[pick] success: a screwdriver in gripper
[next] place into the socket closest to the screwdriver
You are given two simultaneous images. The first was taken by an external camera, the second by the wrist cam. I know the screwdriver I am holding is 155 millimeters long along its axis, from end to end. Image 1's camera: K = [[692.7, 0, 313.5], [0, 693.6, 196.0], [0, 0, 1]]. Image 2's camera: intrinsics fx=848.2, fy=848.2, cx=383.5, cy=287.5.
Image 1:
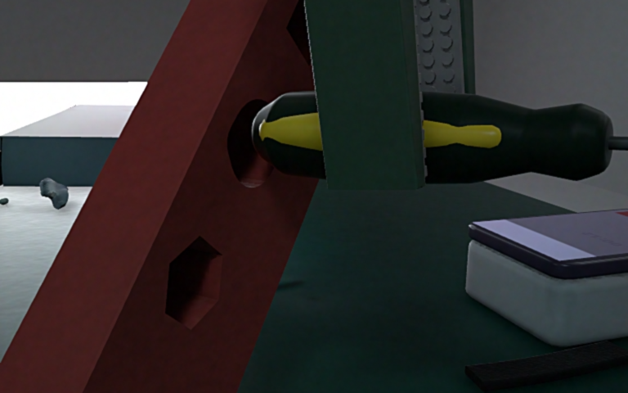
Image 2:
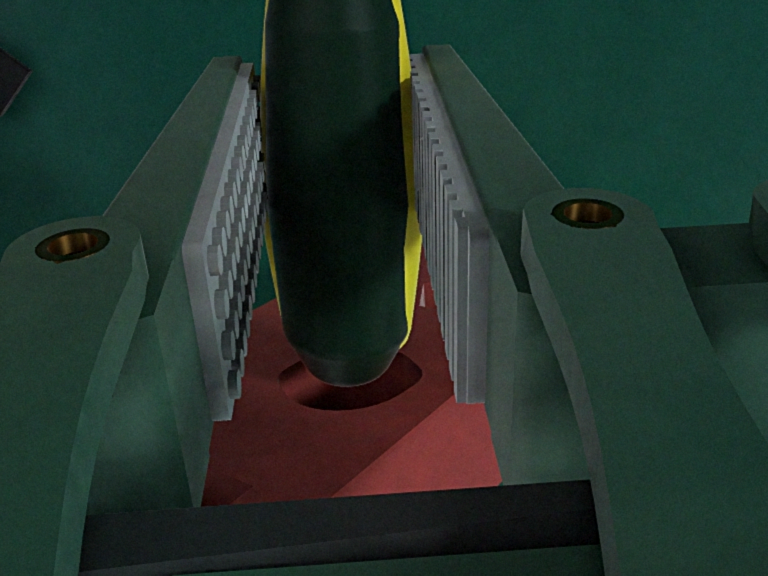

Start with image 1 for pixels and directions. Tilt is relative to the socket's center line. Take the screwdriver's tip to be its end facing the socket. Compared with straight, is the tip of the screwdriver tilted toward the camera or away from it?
The tip is tilted 4° away from the camera.
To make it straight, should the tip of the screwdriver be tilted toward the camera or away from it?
The tip should be tilted 4° toward the camera.
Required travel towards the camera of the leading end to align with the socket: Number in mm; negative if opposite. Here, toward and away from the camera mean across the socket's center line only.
-1
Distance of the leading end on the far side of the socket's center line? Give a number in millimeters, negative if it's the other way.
-1
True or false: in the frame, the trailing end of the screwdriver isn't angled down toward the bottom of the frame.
True
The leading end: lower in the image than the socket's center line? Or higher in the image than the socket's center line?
higher
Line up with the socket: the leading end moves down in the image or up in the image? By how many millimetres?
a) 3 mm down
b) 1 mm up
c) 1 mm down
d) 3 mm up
a
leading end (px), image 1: (262,133)
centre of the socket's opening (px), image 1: (256,143)
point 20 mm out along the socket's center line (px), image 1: (316,150)
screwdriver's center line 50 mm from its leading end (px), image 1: (423,137)
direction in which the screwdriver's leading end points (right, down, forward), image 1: [-0.83, -0.07, 0.55]
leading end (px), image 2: (348,372)
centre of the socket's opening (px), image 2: (349,375)
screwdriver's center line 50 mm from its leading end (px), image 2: (338,105)
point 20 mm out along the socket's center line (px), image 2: (338,278)
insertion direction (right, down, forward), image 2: [0.08, 0.92, 0.38]
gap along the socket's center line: 2 mm
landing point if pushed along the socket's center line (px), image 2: (349,383)
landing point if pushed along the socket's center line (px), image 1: (256,132)
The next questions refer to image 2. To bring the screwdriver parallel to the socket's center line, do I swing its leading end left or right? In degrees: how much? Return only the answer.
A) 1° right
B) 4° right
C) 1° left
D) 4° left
B
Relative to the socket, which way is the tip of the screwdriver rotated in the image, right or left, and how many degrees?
Left, 4 degrees
